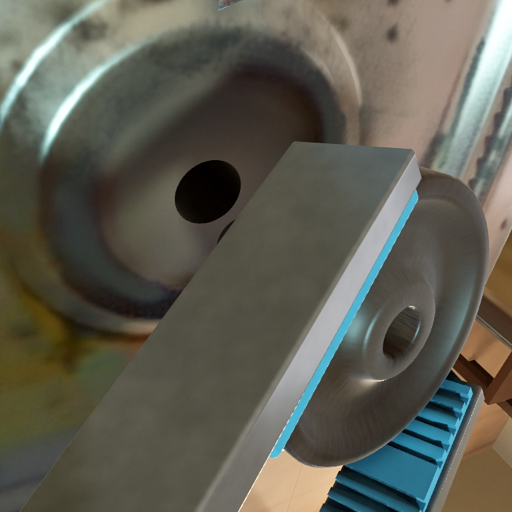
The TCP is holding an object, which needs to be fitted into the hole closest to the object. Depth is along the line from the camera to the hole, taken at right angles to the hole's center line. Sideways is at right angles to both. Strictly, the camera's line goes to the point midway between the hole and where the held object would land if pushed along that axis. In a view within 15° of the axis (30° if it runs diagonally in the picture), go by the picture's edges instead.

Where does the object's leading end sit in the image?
(237, 242)
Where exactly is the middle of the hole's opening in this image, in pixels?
(208, 192)
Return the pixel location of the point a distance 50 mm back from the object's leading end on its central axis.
(387, 325)
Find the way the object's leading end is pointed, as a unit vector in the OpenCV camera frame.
[-0.63, -0.35, 0.70]
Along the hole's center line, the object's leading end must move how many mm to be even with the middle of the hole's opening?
26 mm
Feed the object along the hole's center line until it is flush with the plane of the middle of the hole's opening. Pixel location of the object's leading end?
(198, 195)
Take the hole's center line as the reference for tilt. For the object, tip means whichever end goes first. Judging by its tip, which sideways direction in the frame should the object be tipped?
Right
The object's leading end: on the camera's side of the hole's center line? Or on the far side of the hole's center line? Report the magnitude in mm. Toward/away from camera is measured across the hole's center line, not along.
Camera's side, 2 mm
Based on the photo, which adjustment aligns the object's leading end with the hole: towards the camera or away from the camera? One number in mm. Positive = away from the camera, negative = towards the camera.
+2
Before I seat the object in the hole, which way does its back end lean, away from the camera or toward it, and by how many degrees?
Toward the camera, by 3 degrees.
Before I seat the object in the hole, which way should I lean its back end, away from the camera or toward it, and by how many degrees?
Away from the camera, by 3 degrees.
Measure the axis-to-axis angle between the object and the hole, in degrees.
15 deg
